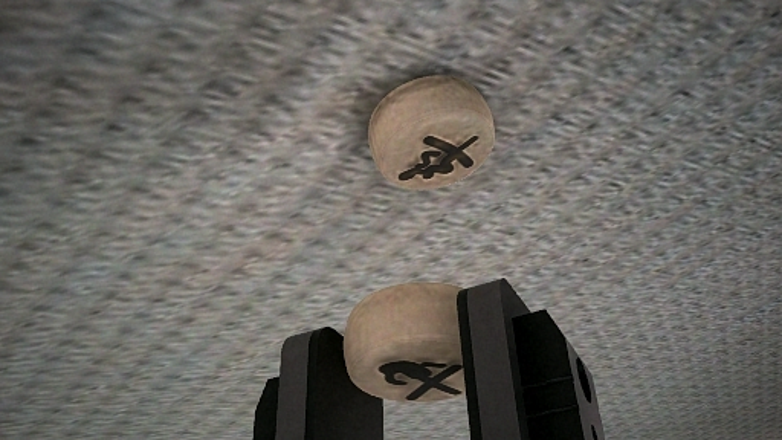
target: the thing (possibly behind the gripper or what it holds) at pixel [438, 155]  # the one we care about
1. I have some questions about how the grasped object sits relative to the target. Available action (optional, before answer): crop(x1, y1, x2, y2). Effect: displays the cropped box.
crop(210, 50, 600, 440)
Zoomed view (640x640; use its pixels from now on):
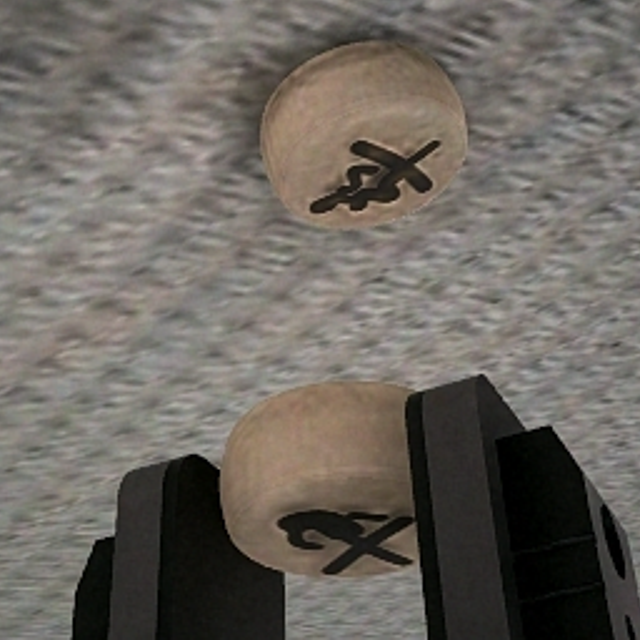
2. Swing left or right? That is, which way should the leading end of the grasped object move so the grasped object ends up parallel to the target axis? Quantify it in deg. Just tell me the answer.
Left, 11°
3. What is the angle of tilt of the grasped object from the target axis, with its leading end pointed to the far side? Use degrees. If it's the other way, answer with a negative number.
3
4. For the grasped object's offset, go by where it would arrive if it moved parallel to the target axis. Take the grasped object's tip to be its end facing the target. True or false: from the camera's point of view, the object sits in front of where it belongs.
True
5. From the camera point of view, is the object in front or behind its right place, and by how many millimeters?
In front, 6.0 mm
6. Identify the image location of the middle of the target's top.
(374, 172)
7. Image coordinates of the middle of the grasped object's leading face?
(344, 435)
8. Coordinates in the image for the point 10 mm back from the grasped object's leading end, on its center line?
(349, 527)
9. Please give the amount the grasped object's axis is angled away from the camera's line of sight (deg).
61°
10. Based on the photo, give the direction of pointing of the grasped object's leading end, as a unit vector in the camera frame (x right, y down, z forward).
[-0.03, -0.81, 0.58]
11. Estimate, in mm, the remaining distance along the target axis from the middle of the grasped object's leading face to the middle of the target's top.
35.3 mm
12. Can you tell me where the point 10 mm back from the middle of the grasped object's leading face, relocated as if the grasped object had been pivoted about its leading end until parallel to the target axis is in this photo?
(369, 525)
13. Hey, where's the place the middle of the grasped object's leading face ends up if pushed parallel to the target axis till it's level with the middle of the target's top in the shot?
(269, 172)
